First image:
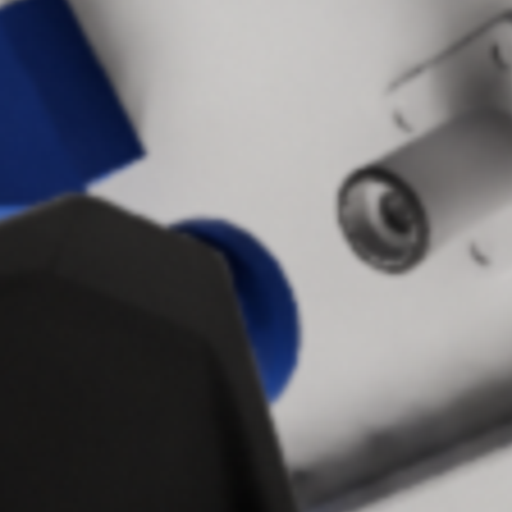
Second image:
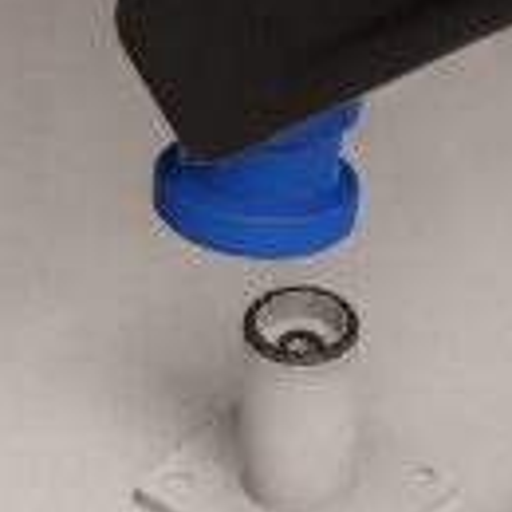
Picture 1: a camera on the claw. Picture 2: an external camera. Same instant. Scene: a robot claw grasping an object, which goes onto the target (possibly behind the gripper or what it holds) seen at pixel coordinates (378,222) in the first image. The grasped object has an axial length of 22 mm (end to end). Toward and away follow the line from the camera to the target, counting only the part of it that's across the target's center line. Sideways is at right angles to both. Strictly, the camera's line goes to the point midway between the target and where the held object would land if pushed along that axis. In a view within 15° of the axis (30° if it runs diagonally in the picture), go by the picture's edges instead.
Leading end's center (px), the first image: [216, 317]
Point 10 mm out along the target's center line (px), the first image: [293, 274]
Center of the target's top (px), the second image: [301, 321]
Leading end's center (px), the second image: [253, 213]
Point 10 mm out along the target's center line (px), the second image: [303, 215]
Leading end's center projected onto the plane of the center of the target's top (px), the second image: [251, 357]
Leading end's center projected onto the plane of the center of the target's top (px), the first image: [334, 247]
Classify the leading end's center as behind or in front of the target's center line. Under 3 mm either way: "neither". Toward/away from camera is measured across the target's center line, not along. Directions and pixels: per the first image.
Behind
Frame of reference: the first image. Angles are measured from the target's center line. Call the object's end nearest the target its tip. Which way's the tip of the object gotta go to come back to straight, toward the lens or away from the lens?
Toward
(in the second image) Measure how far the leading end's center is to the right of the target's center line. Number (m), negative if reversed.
-0.0035
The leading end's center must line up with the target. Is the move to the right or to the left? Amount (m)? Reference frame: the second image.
Right, 0.0035 m
